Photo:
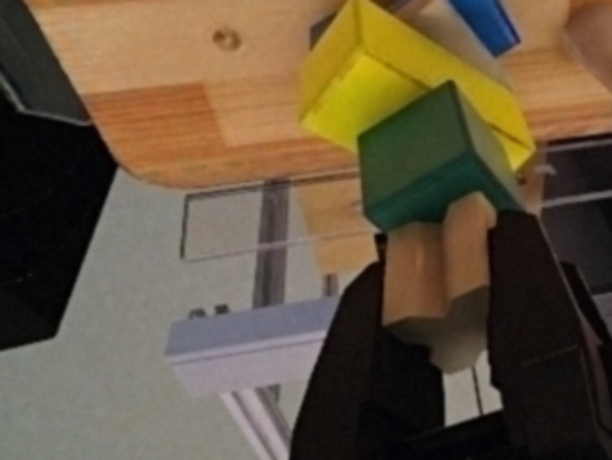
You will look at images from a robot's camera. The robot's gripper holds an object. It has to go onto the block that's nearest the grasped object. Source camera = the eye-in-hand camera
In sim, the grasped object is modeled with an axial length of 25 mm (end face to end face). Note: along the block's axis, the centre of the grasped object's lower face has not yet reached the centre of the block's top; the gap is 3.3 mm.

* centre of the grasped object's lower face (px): (460, 241)
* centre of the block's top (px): (451, 220)
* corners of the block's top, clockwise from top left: (360, 217), (474, 151), (532, 222), (431, 276)
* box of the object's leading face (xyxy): [385, 188, 531, 285]
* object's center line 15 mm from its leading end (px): (463, 294)
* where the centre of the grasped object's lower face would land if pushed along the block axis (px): (458, 230)
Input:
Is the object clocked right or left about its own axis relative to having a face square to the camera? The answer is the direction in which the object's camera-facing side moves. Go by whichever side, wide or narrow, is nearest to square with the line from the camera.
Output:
left
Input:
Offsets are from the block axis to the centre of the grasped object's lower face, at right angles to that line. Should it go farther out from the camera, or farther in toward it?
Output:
Farther in toward the camera, 4.2 mm.
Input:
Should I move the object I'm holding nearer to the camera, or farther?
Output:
I should move it nearer.
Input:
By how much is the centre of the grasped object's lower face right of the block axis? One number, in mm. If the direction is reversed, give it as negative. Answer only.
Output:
1.1
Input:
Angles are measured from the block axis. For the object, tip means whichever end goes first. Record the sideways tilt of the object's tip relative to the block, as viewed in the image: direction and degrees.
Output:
Right, 8°
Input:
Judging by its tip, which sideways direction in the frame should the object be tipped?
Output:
Left
